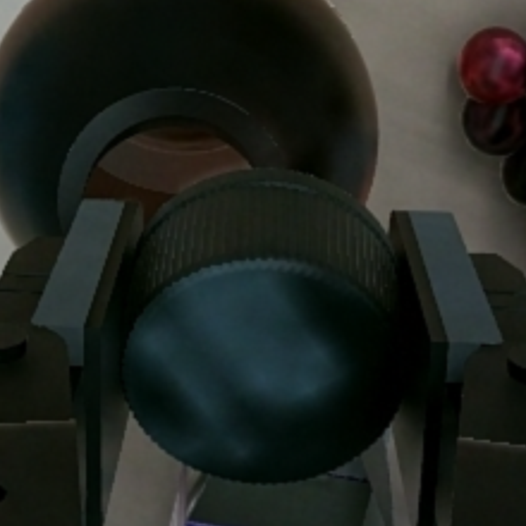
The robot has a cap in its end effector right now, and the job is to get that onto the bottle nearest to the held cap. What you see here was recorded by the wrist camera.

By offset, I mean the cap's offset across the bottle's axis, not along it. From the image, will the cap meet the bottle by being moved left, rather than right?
Yes
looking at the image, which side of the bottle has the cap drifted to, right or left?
right
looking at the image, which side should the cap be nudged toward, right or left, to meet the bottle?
left
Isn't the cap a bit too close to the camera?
No
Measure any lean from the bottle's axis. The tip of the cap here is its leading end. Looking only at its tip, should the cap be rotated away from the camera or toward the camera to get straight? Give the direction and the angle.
Away from the camera, 13°
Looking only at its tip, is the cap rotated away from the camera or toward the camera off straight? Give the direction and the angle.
Toward the camera, 13°
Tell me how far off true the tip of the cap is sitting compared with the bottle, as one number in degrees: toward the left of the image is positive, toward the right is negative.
-4°
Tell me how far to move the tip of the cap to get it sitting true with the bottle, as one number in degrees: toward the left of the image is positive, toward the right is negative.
4°
